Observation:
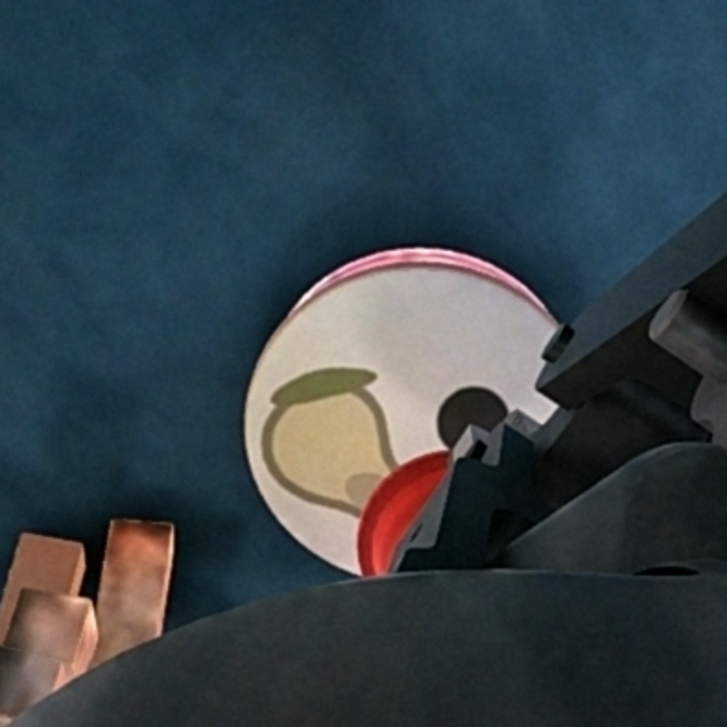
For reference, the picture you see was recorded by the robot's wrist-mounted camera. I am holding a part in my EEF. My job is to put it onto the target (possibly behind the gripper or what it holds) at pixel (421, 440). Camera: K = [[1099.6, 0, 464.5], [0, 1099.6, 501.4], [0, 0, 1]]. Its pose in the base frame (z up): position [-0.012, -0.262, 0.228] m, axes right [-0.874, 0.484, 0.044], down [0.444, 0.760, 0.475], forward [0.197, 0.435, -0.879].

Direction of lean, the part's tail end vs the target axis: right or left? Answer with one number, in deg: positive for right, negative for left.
7

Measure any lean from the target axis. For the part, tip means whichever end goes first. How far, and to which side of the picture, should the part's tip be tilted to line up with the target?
7° to the right

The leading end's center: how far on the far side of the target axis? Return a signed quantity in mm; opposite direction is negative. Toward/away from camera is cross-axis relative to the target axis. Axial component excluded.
3.6
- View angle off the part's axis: 22°

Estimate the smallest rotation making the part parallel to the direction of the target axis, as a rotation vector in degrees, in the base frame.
[-5, 10, 0]
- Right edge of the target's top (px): [595, 433]
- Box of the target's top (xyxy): [244, 269, 594, 587]
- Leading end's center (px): [450, 540]

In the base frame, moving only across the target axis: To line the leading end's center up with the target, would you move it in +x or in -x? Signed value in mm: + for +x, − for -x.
2.6
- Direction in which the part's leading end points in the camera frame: [-0.16, -0.32, 0.93]

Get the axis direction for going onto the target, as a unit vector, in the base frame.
[0.00, 0.00, -1.00]
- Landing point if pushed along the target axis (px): [445, 455]

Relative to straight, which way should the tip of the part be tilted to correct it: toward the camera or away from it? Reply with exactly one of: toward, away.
toward

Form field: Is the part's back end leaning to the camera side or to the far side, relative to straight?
The back end leans 9° to the camera side.
